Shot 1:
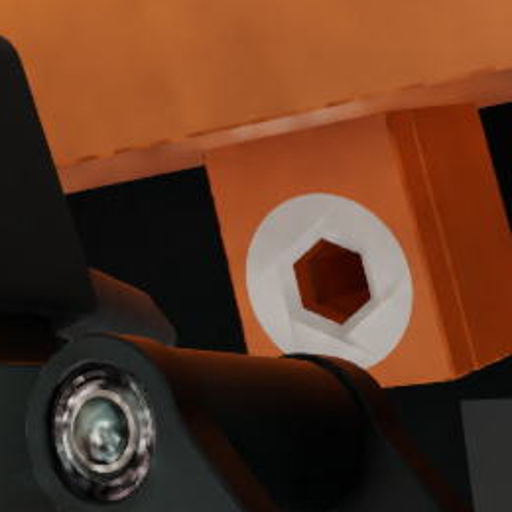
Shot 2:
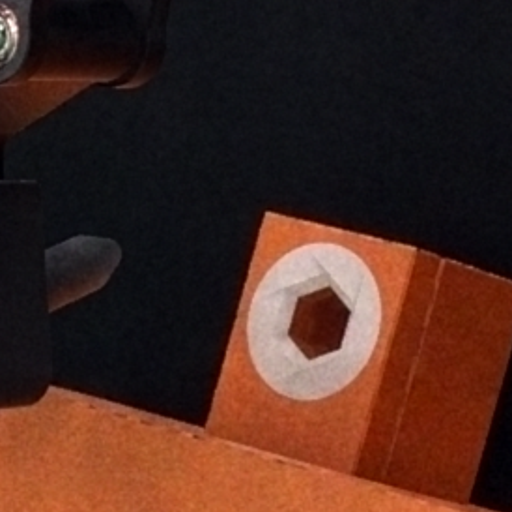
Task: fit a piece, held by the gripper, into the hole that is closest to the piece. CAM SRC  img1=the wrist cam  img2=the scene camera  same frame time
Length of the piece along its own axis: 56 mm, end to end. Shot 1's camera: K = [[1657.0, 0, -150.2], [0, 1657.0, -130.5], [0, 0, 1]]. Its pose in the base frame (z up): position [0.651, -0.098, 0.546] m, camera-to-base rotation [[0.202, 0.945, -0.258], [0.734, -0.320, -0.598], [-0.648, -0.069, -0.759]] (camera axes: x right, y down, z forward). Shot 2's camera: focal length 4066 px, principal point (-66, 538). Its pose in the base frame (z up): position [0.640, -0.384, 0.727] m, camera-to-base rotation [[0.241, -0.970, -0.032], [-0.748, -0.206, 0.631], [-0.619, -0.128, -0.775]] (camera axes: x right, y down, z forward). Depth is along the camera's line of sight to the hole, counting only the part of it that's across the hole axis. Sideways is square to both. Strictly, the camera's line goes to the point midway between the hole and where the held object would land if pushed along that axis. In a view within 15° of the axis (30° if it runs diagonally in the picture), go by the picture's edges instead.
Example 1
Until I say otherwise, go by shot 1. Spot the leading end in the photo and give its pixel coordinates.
(165, 341)

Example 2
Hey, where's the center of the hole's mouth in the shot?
(326, 283)

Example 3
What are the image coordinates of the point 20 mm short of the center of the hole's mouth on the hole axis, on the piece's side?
(213, 314)

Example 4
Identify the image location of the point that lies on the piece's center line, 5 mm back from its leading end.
(119, 321)

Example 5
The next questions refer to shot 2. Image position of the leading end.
(112, 251)

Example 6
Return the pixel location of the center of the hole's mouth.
(313, 321)

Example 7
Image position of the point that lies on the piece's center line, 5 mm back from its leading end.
(80, 265)

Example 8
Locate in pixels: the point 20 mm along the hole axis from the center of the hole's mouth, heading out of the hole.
(193, 283)

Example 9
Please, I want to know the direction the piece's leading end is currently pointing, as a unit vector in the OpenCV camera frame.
[0.59, -0.31, 0.74]

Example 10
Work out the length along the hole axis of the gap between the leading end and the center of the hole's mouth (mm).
30.6

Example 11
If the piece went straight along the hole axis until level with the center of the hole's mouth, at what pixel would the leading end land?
(300, 310)

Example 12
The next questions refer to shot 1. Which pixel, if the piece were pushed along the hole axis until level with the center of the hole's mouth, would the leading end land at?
(347, 288)

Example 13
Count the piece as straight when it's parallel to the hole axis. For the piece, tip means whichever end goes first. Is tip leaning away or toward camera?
toward

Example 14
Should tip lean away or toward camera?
away

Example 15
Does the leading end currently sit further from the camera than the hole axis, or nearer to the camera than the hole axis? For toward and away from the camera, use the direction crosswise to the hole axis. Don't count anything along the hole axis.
nearer

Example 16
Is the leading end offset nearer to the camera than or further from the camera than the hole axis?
nearer

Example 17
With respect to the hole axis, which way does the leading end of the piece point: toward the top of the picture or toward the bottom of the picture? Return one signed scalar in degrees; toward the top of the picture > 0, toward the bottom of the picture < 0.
-25

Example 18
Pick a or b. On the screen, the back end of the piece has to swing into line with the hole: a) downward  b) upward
a

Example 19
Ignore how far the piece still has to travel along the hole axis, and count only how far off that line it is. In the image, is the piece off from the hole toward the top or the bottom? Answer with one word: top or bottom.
bottom
